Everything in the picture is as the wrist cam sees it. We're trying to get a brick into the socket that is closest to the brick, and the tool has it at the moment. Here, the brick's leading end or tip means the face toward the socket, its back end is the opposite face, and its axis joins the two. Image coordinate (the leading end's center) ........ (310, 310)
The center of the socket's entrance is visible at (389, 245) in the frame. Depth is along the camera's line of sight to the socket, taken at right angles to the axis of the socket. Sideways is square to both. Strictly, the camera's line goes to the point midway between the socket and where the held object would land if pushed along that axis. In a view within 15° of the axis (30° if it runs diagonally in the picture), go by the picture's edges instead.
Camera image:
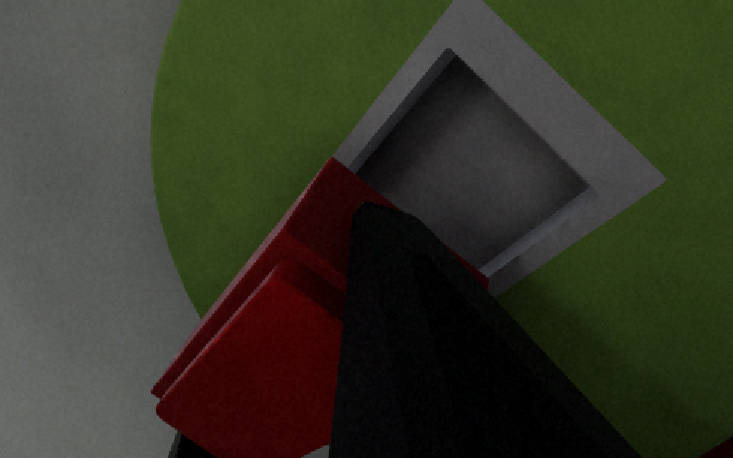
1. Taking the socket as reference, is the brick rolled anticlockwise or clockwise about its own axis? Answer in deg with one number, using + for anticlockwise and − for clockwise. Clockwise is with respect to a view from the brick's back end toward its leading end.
-1
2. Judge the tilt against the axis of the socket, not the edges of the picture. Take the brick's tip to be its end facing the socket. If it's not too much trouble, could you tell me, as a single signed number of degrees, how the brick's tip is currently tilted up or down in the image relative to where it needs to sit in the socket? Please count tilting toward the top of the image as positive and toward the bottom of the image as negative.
+14°
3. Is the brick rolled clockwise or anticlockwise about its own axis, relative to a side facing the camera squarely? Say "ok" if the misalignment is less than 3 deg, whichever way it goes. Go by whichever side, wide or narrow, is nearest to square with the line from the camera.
clockwise
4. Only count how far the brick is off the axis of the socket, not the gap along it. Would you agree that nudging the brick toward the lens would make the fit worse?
No
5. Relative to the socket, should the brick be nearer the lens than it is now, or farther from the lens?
Nearer
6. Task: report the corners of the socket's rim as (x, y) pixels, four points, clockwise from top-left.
(447, 46), (601, 195), (351, 376), (256, 276)
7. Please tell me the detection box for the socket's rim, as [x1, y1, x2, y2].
[256, 46, 601, 376]
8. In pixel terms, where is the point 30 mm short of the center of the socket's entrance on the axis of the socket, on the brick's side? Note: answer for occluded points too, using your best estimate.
(314, 318)
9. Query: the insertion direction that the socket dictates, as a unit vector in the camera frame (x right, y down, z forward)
[0.54, -0.45, 0.71]
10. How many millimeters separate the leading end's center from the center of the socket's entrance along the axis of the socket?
12.8 mm
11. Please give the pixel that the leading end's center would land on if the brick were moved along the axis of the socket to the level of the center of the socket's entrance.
(339, 283)
